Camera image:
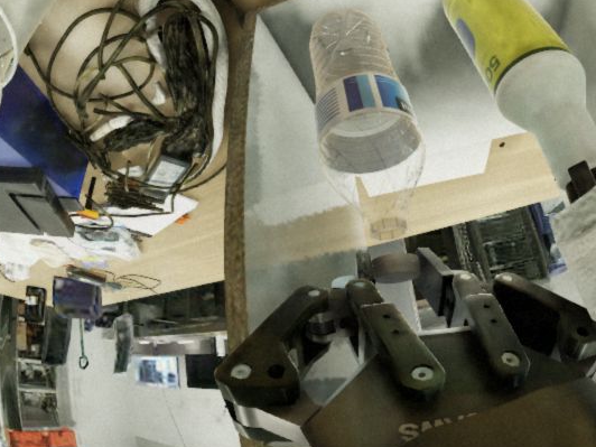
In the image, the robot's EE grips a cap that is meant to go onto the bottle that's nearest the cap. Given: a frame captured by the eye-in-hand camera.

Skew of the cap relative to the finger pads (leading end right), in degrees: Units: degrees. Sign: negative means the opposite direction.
-1

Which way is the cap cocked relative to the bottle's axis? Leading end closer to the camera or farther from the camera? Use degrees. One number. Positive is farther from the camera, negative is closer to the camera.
+2

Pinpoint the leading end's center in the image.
[393, 261]

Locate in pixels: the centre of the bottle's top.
[389, 234]

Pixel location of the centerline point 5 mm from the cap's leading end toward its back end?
[395, 270]

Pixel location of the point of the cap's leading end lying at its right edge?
[418, 257]

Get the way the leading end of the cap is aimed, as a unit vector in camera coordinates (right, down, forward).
[-0.07, -0.92, 0.40]

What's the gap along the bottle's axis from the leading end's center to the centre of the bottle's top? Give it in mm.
15.5 mm

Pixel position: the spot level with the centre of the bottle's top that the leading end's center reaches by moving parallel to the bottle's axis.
[388, 234]
